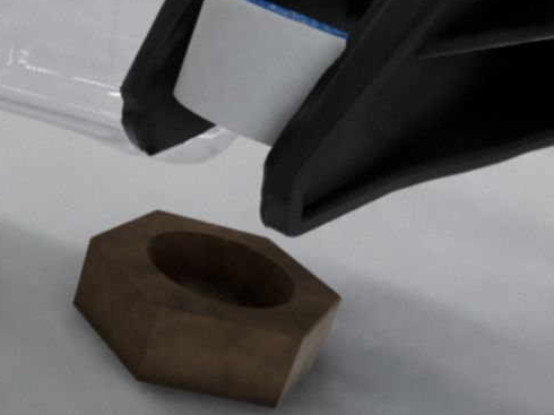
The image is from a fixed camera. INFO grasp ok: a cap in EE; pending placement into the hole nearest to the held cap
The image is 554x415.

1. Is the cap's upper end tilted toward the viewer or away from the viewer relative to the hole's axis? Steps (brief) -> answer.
Leading end at (257, 123)
10 mm back along its center line: (278, 66)
If it were straight, that would be at (276, 66)
The difference has a component of 0.5 px away from the viewer
At about 0.98 px/mm, that's 0.5 / 0.98 = 0.5 mm
Its upper end leans asin(0.5 / 10) = 3° that way, so its leading end points toward the viewer
So: Away

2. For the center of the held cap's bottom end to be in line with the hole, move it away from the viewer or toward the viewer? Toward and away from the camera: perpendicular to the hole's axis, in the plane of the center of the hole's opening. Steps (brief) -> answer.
Leading end at (257, 123), hole at (222, 267)
Gap along the axis ≈ 34.2 mm
Pushed straight in, it lands at (200, 296)
Its miss has a component of 34.8 px toward the viewer
Scale that way ≈ 2.12 px/mm
Offset = 34.8 / 2.12 = 16.4 mm
So: Away

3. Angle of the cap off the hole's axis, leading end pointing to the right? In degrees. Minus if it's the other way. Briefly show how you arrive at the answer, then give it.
Leading end at (257, 123)
10 mm back along its center line: (278, 66)
If it were straight, that would be at (276, 66)
The difference has a component of 1.9 px to the right
At about 6.07 px/mm, that's 1.9 / 6.07 = 0.3 mm
Its upper end leans asin(0.3 / 10) = 2° that way, so its leading end points to the left
So: -2
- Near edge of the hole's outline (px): (211, 299)
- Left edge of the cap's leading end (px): (174, 91)
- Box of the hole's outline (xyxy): [146, 231, 295, 307]
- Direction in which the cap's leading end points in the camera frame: [-0.35, 0.88, 0.33]
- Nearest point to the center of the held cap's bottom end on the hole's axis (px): (275, 108)
